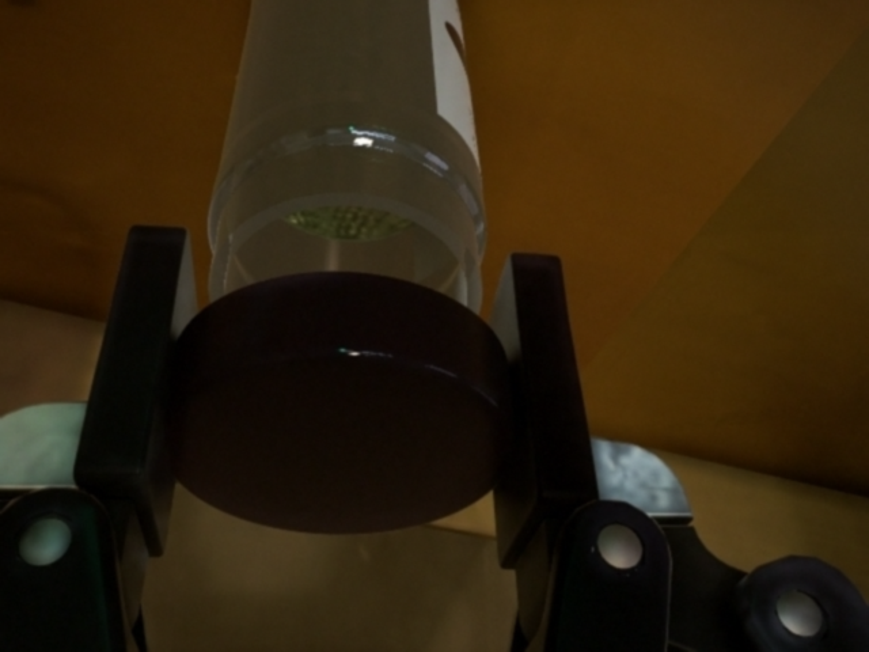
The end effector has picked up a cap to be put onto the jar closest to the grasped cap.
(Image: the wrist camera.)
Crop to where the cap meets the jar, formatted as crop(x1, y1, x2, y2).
crop(60, 70, 560, 570)
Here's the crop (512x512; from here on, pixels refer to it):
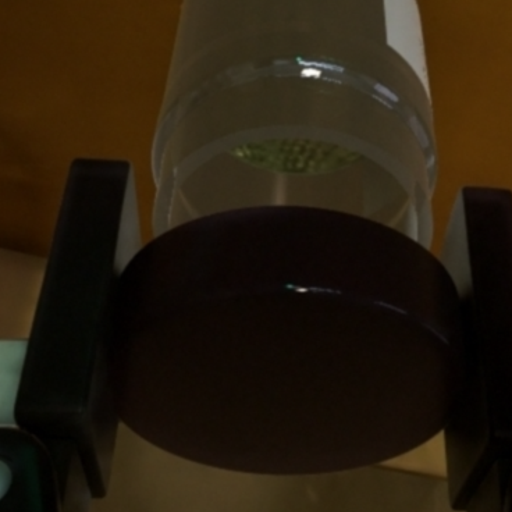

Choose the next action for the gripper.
Tilt the cap's back end 4.6 deg closer to the camera, pivoting on its leading end. Move the cap 1.8 mm closer to the camera. Then guide it straight on.
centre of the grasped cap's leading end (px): [290, 317]
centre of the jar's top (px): [294, 235]
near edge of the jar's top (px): [298, 124]
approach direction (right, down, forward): [-0.04, -0.73, 0.68]
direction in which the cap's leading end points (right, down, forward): [-0.03, -0.78, 0.62]
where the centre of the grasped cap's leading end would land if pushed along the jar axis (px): [292, 244]
